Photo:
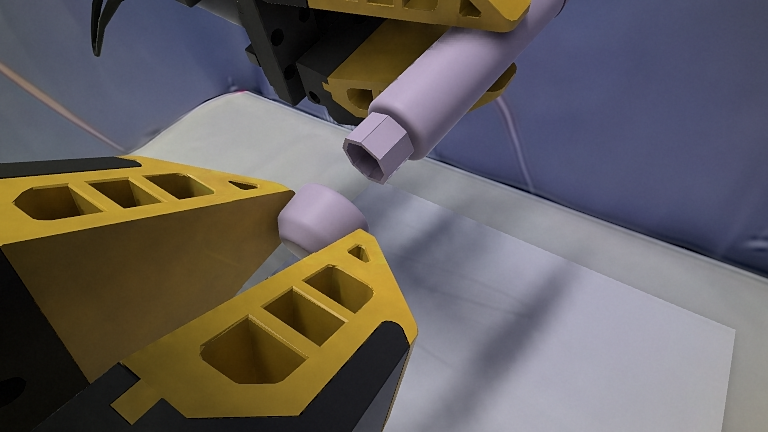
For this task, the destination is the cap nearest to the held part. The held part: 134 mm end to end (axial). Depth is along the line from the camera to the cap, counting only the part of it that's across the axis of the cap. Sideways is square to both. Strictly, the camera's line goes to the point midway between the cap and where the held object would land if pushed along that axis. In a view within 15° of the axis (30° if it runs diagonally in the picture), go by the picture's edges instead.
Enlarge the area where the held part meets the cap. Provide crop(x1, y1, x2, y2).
crop(270, 10, 530, 270)
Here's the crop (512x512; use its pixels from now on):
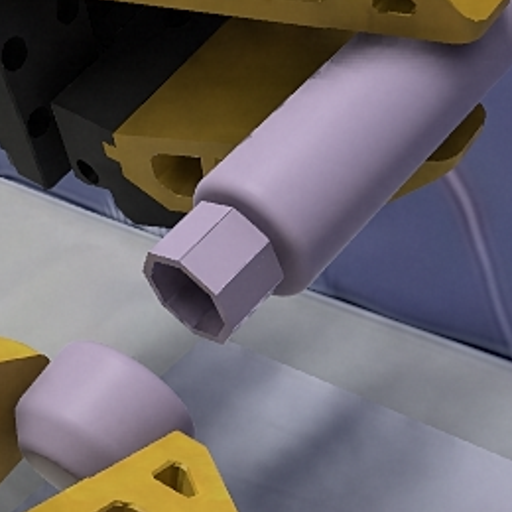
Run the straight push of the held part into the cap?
Not yet. Swing the held part's tail end 6° left and 4° away from the camera, pivoting on its leading end. Move the held part 1.9 mm right and 1.7 mm away from the camera. Then push it straight in.
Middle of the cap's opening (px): (134, 390)
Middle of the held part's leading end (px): (186, 299)
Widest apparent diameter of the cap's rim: 136 px
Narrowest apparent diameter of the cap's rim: 45 px
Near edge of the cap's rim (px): (149, 371)
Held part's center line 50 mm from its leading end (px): (391, 93)
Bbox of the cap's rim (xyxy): [78, 343, 190, 433]
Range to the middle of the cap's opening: 11.1 cm
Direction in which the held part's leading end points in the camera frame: [-0.64, 0.70, -0.32]
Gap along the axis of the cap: 14.7 mm
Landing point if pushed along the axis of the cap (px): (125, 378)
